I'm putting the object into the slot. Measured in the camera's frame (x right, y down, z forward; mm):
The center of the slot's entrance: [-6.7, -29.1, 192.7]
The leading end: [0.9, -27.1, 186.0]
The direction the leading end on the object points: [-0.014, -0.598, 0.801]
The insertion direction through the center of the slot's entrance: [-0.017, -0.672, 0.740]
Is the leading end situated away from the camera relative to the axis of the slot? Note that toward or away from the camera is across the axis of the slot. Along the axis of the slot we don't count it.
No
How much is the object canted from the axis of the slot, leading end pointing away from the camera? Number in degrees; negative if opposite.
+5
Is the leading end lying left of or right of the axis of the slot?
Right
